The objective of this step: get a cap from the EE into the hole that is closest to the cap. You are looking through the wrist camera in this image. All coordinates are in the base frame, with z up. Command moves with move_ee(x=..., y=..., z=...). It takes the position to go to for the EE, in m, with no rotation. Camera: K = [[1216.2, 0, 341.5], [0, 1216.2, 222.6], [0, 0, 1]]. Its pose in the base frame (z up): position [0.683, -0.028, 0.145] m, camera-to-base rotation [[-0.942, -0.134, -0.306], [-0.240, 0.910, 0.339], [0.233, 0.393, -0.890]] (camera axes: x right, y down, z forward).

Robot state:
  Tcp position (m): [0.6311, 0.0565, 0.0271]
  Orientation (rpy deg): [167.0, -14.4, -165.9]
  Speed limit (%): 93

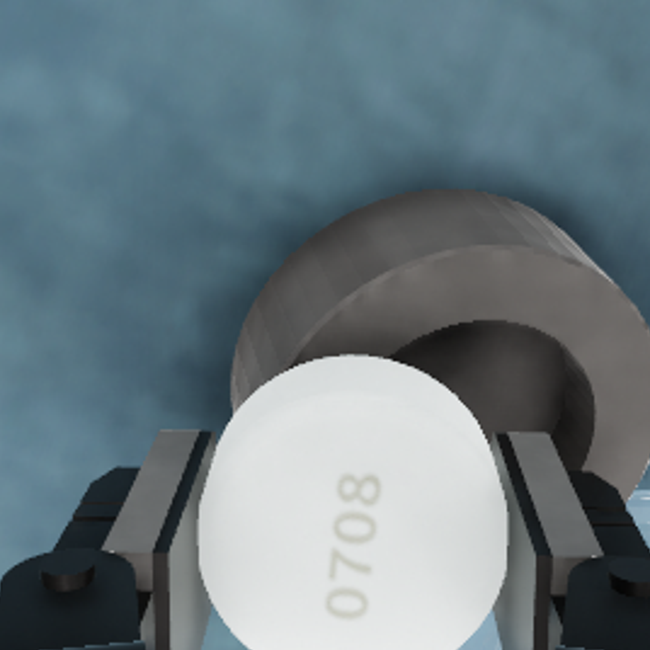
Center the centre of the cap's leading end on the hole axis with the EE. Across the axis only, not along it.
move_ee(x=0.6142, y=0.0524, z=0.0271)
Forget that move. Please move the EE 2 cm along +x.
move_ee(x=0.6511, y=0.0565, z=0.0271)
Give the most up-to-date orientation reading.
[167.0, -14.4, -165.9]
